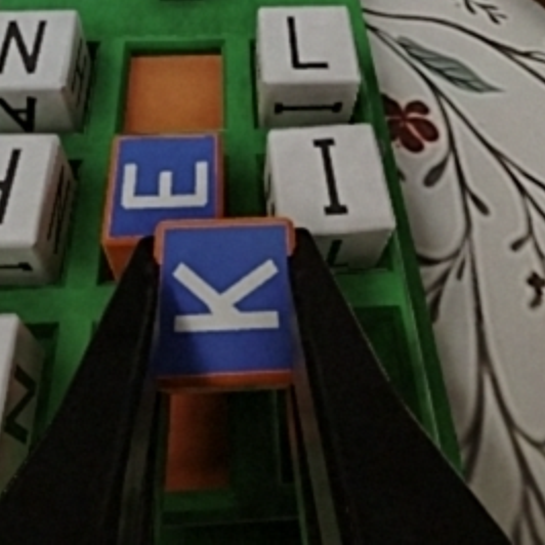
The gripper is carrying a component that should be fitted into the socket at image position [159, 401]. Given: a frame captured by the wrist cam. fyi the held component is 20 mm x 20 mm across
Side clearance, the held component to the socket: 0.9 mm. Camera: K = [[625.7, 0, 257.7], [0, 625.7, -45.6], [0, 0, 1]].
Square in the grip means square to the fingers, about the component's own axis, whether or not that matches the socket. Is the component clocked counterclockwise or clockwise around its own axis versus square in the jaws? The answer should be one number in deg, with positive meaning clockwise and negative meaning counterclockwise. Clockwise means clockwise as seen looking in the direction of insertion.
0
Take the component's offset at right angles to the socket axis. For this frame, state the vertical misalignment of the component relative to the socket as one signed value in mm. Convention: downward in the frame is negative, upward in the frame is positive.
+10 mm
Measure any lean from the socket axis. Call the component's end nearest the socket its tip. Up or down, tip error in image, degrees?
Up 7°
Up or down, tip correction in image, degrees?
Down 7°
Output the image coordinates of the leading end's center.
(225, 316)
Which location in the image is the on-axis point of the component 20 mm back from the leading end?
(226, 294)
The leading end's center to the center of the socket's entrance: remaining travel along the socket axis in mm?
Unclear from nearly end-on: probably 6 to 19 mm. A look from the side would help.
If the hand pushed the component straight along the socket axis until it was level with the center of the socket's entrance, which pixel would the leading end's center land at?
(225, 330)
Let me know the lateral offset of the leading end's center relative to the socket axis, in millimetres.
14 mm
